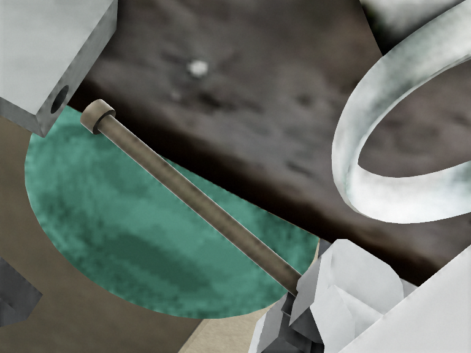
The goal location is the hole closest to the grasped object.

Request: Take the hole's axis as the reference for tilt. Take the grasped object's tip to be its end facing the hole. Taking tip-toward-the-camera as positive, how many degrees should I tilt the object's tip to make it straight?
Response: 14 degrees
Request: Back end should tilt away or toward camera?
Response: away
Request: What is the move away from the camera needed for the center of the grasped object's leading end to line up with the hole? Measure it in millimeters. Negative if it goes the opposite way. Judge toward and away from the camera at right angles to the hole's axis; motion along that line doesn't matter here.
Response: 9
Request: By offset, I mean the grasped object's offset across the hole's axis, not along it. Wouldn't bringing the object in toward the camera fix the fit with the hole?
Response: No
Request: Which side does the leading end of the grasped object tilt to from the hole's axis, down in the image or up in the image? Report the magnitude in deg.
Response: Up, 11 degrees
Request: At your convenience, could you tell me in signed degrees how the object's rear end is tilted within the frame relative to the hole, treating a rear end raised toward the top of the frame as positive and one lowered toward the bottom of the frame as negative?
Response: -11°
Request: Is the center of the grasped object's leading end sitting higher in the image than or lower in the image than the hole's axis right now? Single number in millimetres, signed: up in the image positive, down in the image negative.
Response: 1
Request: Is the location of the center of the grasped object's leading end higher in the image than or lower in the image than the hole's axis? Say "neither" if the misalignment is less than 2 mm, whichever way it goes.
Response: neither
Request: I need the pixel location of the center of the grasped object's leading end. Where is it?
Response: (91, 111)
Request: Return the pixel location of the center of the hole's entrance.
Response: (59, 99)
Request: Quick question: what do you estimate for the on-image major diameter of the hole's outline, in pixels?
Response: 33 px
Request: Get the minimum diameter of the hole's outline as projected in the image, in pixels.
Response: 9 px
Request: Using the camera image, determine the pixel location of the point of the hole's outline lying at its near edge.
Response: (55, 97)
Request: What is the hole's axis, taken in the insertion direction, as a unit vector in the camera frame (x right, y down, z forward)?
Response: [-0.87, -0.48, -0.13]
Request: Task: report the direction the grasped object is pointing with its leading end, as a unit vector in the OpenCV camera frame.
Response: [-0.77, -0.63, 0.12]
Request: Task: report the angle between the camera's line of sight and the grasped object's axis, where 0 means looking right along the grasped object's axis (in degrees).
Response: 66 degrees
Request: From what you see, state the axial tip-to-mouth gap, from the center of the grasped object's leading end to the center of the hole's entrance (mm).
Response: 10 mm
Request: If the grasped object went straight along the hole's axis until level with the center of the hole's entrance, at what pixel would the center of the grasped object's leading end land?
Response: (53, 90)
